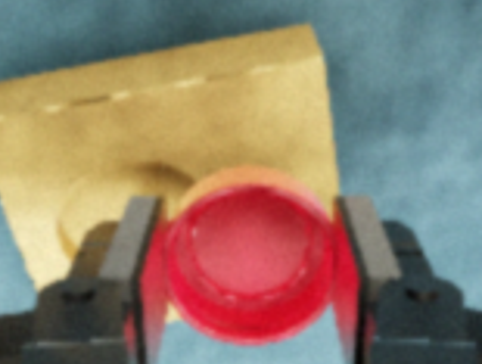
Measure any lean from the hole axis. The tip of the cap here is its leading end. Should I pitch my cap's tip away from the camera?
No.

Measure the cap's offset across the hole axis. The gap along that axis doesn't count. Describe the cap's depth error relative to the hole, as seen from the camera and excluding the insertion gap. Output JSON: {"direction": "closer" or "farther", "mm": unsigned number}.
{"direction": "closer", "mm": 10}

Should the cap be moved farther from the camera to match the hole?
Yes

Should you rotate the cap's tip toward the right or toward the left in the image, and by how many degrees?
Toward the left, 4.7°

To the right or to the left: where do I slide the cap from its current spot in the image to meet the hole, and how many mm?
To the left, 23 mm
